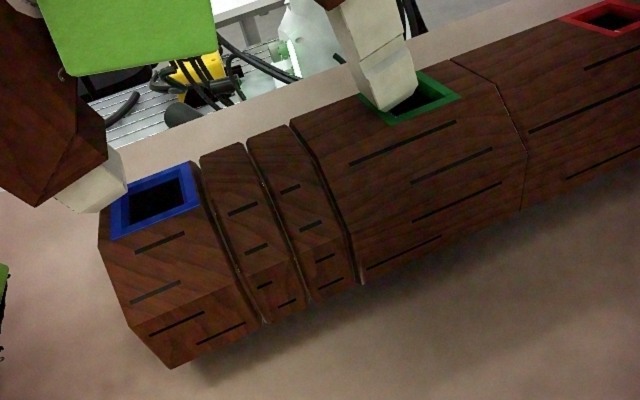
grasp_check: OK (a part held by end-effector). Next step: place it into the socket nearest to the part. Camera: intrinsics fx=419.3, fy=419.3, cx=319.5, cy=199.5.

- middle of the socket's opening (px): (405, 95)
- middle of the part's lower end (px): (390, 96)
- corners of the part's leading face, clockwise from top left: (366, 98), (396, 78), (416, 94), (384, 116)
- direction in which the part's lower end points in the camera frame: [0.38, 0.56, 0.74]
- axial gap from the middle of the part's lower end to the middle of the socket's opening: 1.5 mm
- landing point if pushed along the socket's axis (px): (391, 101)
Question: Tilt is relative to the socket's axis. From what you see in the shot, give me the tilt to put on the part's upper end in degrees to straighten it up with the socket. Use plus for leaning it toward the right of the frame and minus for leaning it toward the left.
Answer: 10°
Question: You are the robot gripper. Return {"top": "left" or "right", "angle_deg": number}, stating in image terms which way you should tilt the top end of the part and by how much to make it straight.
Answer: {"top": "right", "angle_deg": 10}
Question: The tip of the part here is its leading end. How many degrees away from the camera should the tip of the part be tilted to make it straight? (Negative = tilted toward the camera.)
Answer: -12°
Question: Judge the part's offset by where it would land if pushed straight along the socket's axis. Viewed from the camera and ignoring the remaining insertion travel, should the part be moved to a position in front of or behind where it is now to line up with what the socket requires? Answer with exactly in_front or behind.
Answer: behind
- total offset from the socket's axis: 4.6 mm
